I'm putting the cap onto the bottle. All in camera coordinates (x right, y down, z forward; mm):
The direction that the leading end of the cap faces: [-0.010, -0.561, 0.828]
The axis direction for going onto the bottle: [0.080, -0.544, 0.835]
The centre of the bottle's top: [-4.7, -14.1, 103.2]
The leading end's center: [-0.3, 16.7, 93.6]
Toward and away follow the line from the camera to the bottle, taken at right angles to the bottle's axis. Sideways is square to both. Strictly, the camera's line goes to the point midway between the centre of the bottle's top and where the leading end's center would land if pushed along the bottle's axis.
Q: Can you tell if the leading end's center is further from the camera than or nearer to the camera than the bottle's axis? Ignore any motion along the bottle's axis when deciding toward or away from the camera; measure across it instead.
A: Further

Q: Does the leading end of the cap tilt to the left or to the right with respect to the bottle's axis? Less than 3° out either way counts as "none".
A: Left

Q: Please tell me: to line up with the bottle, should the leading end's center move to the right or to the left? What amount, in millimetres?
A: 9.7 mm left
